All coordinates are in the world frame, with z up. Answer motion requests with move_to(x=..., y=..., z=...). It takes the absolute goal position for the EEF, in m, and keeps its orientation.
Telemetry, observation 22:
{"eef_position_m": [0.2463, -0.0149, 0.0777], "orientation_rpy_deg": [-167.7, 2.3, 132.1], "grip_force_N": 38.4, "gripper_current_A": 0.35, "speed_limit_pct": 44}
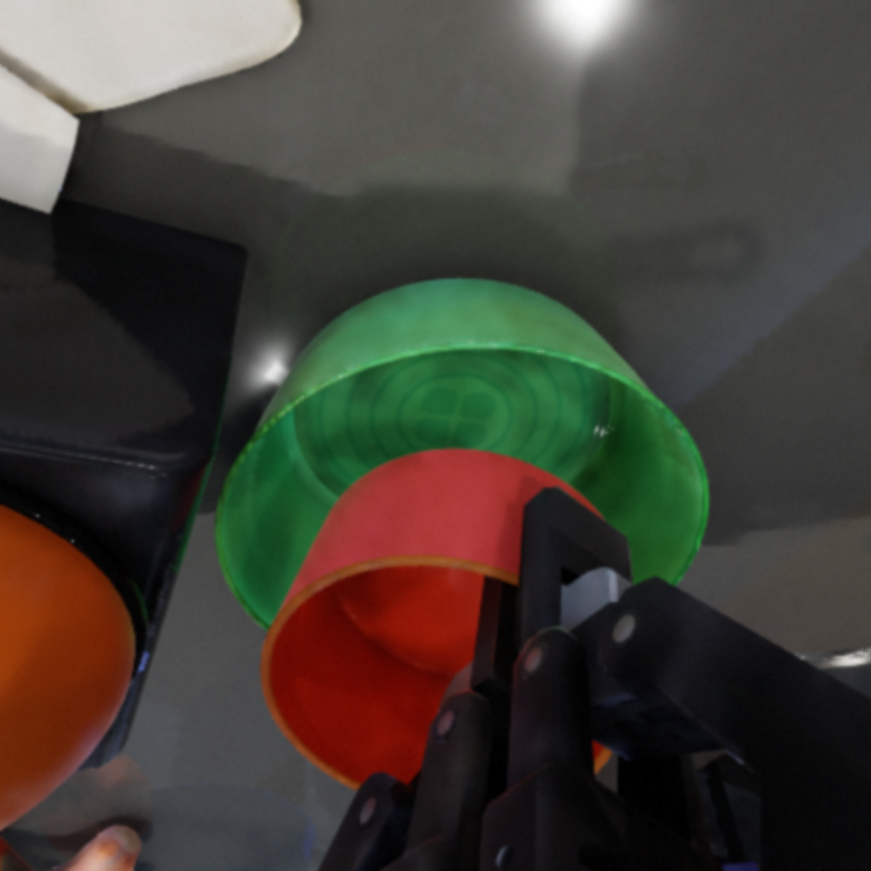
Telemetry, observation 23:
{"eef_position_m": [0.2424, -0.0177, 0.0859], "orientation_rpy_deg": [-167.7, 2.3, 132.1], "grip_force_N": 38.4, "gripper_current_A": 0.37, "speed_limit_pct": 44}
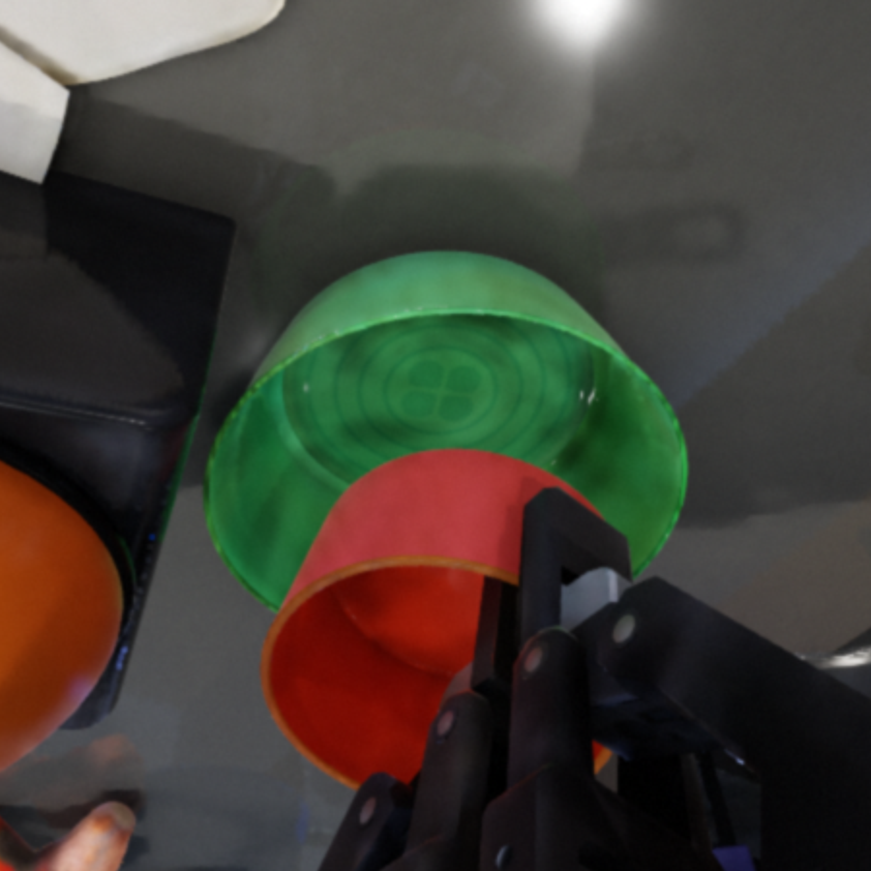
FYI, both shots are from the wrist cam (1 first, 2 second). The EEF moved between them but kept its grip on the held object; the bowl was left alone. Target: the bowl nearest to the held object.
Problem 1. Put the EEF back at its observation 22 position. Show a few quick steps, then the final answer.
Now at [0.2424, -0.0177, 0.0859]
Move by [0.0039, 0.0028, -0.0082]
x: 0.2424 + 0.0039 = 0.2463
y: -0.0177 + 0.0028 = -0.0149
z: 0.0859 - 0.0082 = 0.0777
Answer: move_to(x=0.2463, y=-0.0149, z=0.0777)
